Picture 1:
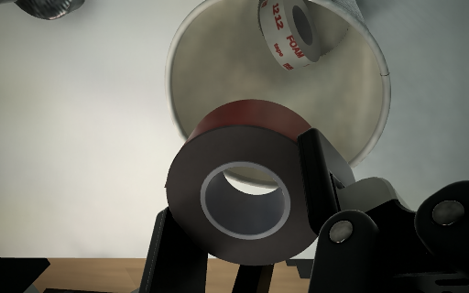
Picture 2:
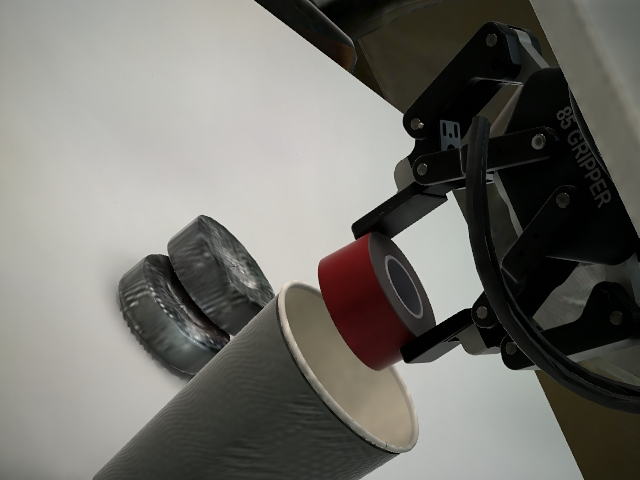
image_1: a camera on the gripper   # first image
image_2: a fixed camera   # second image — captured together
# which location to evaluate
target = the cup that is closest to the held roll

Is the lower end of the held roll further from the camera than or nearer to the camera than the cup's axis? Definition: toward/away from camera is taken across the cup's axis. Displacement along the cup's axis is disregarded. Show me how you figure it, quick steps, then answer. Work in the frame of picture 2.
Picture 2: leading end at (352, 313), cup at (349, 365)
Picture 1: leading end at (253, 165), cup at (268, 103)
Let g be the gap along the axis, d the offset away from picture 2's camera, and s the offset downward in picture 2
s ≈ -16.2 mm
In picture 2 it looks 14.0 mm out along the axis: 0.94 g + 0.35 d = 14.0
In picture 1 it looks 3.3 mm across the axis (right is positive): -0.97 d + 0.24 s = 3.3
Solving: g = 17.7 mm, d = -7.4 mm
Answer: nearer

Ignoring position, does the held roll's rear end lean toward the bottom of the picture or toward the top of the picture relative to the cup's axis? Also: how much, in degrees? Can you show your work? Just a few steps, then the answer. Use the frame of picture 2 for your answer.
Leading end at (352, 313)
20 mm back along its center line: (392, 292)
If it were straight, that would be at (387, 285)
The difference has a component of 8.7 px toward the bottom of the picture
At about 2.42 px/mm, that's 8.7 / 2.42 = 3.6 mm
Its rear end leans asin(3.6 / 20) = 10° that way, so its leading end points toward the top of the picture
Answer: 10 deg down

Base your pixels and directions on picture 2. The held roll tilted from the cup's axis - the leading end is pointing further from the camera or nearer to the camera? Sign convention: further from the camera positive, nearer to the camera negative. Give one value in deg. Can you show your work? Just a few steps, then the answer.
Leading end at (352, 313)
20 mm back along its center line: (392, 292)
If it were straight, that would be at (387, 285)
The difference has a component of 0.2 px further from the camera
At about 0.75 px/mm, that's 0.2 / 0.75 = 0.3 mm
Its rear end leans asin(0.3 / 20) = 1° that way, so its leading end points nearer to the camera
Answer: -1
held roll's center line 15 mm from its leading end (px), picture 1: (248, 185)
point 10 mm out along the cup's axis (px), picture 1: (263, 115)
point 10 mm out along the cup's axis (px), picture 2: (367, 351)
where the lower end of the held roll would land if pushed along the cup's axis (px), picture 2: (321, 338)
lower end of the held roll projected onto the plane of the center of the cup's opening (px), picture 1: (262, 140)
